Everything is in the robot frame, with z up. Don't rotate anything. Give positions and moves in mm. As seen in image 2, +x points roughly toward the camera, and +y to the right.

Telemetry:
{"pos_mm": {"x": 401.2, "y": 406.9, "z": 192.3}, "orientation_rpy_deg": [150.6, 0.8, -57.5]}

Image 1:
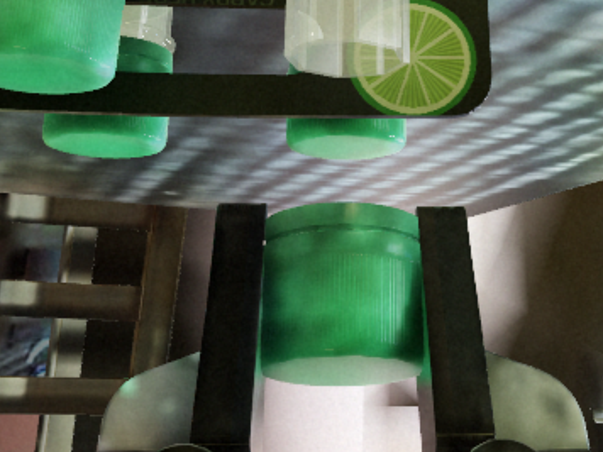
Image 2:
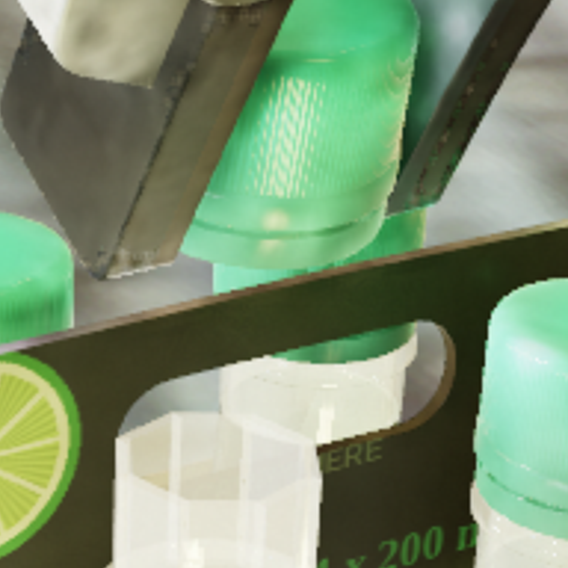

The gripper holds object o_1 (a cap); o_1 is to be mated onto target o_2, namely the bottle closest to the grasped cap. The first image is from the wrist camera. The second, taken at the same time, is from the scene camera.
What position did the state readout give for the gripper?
{"x": 401.2, "y": 406.9, "z": 192.3}

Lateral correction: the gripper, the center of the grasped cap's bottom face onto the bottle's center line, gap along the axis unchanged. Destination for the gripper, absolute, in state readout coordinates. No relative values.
{"x": 399.8, "y": 405.4, "z": 192.3}
